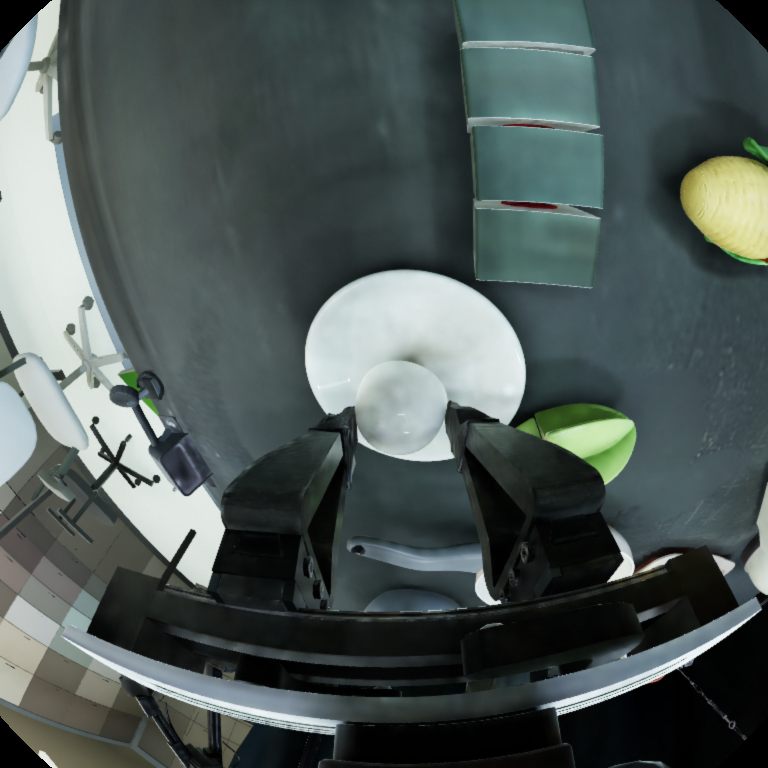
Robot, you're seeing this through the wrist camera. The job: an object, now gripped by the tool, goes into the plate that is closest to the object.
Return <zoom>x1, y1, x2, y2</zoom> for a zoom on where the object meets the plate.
<zoom>260, 140, 650, 530</zoom>
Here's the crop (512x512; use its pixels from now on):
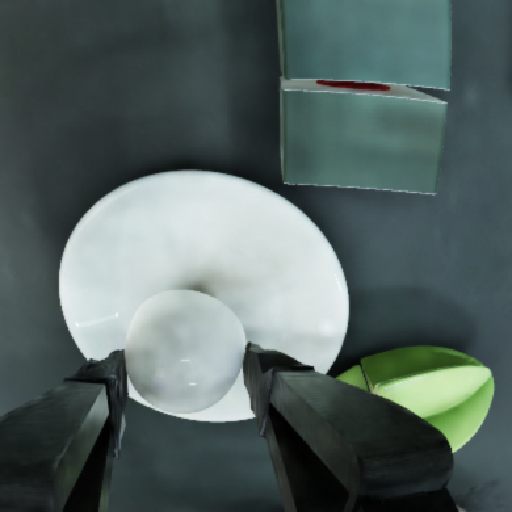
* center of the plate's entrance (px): (195, 318)
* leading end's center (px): (187, 338)
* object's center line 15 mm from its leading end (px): (178, 368)
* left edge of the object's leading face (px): (132, 322)
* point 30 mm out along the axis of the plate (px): (178, 376)
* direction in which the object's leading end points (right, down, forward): [0.22, -0.56, 0.80]
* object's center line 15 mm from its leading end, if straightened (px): (179, 368)
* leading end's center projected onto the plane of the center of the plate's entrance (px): (191, 325)

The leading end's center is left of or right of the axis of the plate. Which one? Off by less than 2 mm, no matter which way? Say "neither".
neither

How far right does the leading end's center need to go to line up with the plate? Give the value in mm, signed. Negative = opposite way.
0.6

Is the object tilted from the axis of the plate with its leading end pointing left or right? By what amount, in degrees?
0°

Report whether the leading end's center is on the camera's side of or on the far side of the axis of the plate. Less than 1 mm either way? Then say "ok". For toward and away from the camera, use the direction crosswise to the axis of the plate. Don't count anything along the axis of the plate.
far side

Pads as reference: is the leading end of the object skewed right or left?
right
